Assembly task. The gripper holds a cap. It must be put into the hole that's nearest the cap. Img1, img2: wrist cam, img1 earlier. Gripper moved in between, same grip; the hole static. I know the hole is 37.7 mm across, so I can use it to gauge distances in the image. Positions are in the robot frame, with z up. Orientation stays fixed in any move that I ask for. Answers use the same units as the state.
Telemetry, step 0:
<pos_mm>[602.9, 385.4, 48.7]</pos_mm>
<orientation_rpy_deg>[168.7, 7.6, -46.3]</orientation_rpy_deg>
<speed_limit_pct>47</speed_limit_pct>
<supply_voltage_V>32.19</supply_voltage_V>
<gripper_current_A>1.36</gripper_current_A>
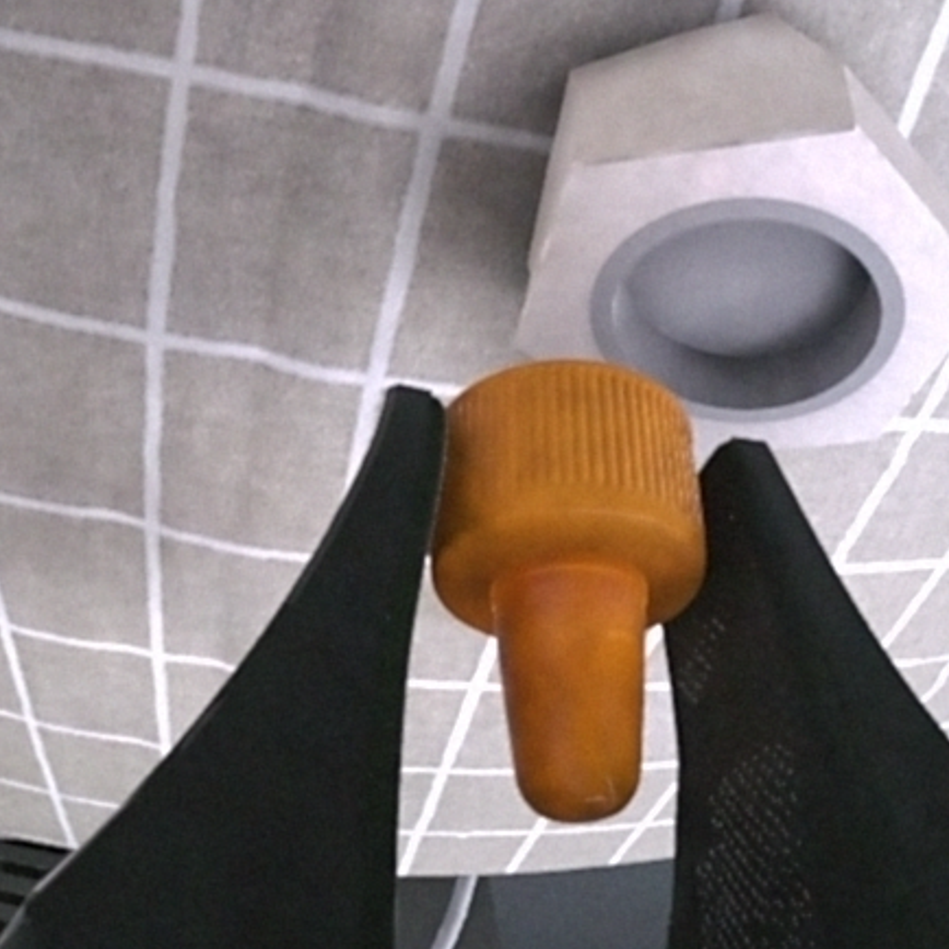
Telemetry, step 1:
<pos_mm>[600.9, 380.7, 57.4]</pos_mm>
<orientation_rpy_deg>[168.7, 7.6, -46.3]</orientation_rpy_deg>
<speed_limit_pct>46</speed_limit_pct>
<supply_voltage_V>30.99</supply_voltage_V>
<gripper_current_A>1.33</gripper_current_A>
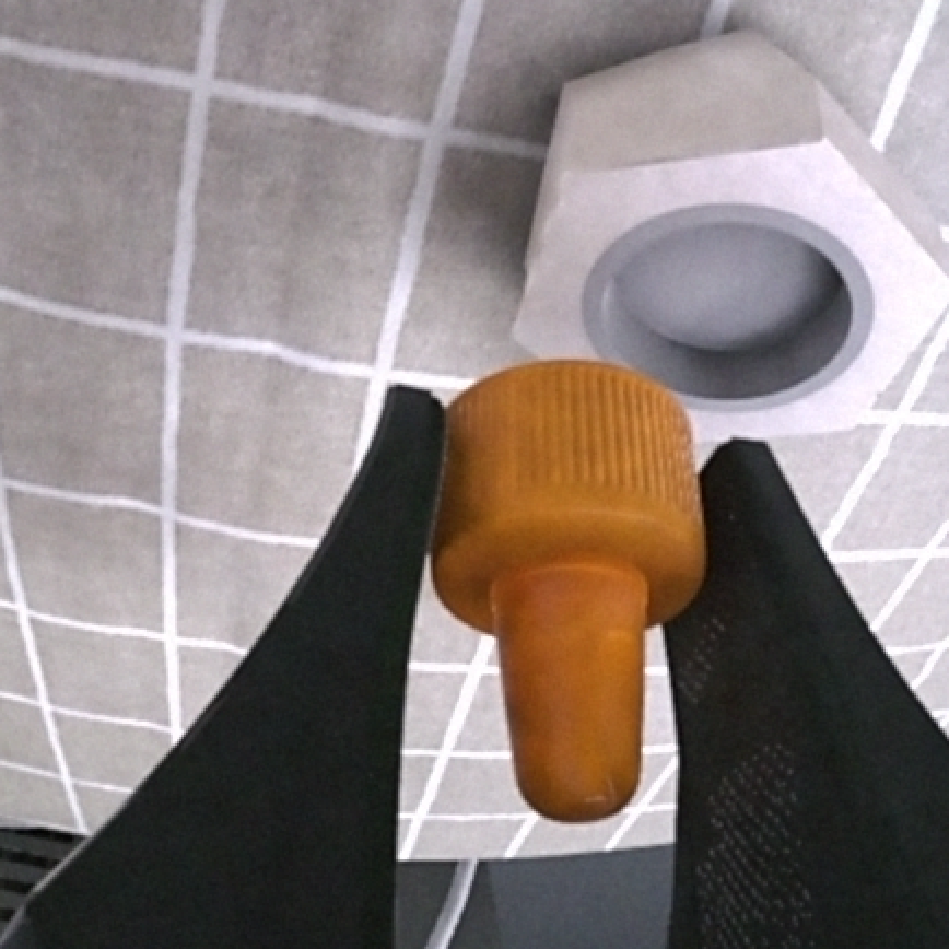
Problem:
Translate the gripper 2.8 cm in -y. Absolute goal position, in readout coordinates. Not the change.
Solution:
[600.9, 352.7, 57.4]
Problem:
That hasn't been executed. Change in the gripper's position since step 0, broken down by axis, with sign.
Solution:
[-2.0, -4.7, 8.7]
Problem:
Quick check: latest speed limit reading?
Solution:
46%
